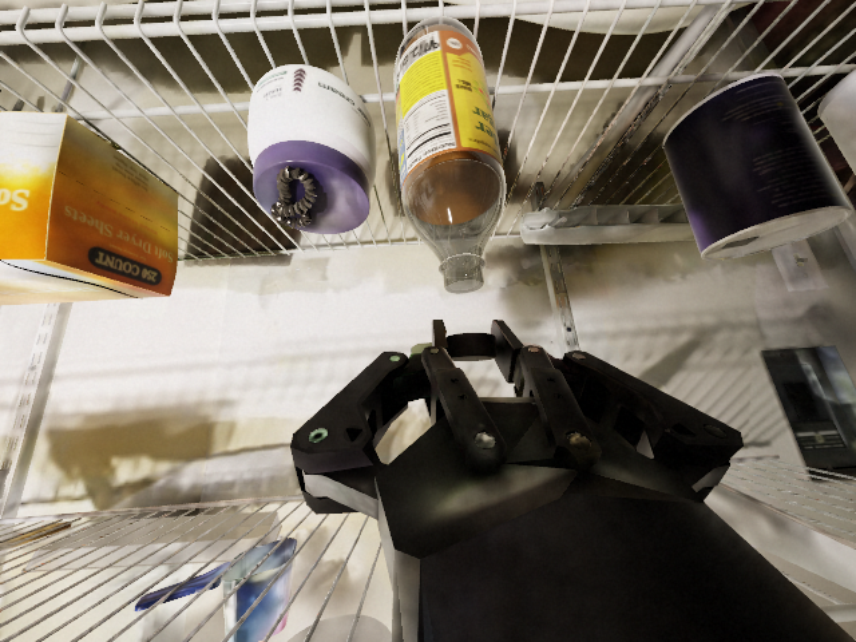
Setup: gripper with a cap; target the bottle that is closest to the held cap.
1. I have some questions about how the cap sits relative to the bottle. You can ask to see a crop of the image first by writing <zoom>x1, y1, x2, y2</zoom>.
<zoom>360, 220, 500, 360</zoom>
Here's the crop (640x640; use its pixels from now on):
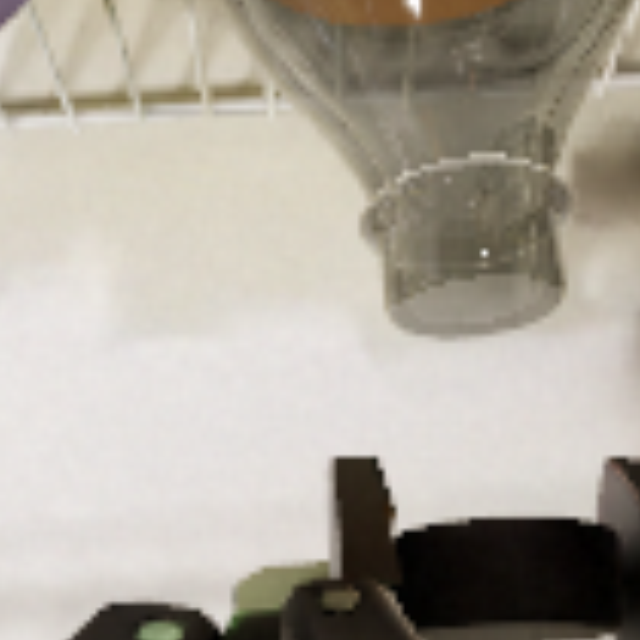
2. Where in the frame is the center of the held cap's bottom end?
[501, 539]
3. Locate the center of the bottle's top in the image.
[475, 310]
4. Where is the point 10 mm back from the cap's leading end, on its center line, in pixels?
[505, 615]
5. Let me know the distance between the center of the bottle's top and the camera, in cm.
16.9 cm
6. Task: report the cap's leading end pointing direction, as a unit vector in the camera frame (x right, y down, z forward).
[-0.01, -0.97, 0.25]
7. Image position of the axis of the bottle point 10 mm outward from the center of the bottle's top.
[483, 380]
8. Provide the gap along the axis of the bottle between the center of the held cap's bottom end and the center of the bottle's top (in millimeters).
31.2 mm
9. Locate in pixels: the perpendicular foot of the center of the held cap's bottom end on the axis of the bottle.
[500, 535]
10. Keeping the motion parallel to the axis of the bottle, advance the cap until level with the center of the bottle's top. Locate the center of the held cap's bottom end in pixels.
[476, 317]
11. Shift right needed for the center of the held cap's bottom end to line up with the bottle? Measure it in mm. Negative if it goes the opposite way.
-0.1
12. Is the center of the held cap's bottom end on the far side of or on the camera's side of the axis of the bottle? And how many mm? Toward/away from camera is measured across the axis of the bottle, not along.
Can't tell exactly from this view: probably between 1.0 mm to the camera's side and 9.0 mm to the far side. I'd look again from closer, or from another side.
